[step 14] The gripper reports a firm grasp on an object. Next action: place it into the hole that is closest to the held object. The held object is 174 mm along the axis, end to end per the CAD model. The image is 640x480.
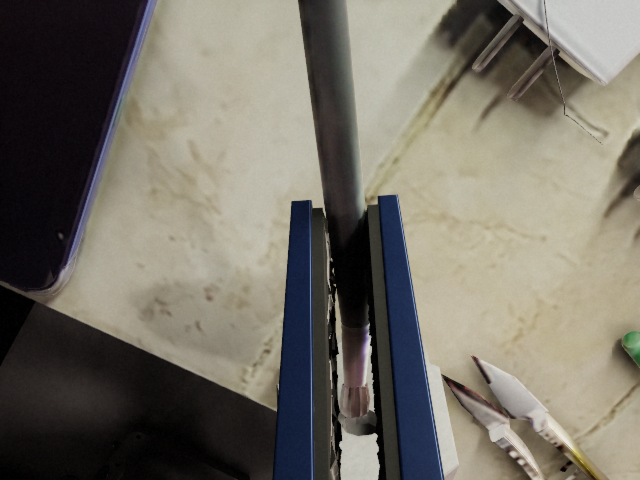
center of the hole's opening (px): (363, 422)
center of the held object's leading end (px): (355, 415)
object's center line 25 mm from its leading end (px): (352, 365)
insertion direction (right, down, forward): [0.09, 0.56, 0.82]
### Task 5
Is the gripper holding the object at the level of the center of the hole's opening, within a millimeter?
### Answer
yes
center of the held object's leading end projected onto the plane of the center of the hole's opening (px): (355, 415)
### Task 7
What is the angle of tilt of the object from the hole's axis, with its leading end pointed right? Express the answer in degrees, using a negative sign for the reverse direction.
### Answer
-1
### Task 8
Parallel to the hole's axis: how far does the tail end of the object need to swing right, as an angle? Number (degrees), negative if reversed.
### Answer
-1
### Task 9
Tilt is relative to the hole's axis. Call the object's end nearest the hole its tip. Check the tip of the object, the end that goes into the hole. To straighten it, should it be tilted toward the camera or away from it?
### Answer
Away from it
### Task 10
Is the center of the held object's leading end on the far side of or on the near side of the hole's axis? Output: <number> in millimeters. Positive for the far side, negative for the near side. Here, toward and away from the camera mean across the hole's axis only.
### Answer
2
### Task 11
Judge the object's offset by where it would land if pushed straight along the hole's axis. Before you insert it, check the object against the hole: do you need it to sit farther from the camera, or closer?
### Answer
Closer
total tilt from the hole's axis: 11°
